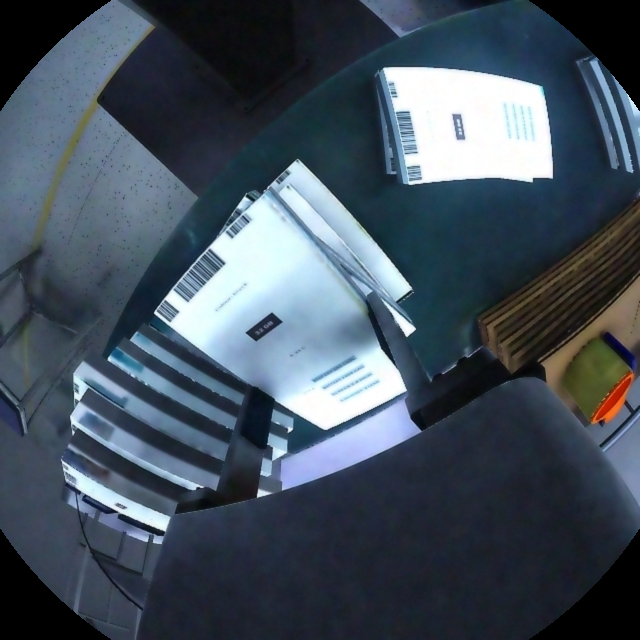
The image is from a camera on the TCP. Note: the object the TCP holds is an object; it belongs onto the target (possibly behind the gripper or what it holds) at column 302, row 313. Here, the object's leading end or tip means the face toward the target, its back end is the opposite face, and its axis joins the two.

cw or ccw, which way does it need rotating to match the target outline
ccw

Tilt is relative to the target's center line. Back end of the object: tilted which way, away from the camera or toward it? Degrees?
Away from the camera, 4.0°

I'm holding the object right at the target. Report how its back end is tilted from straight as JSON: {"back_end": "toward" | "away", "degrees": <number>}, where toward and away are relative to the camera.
{"back_end": "away", "degrees": 4.0}
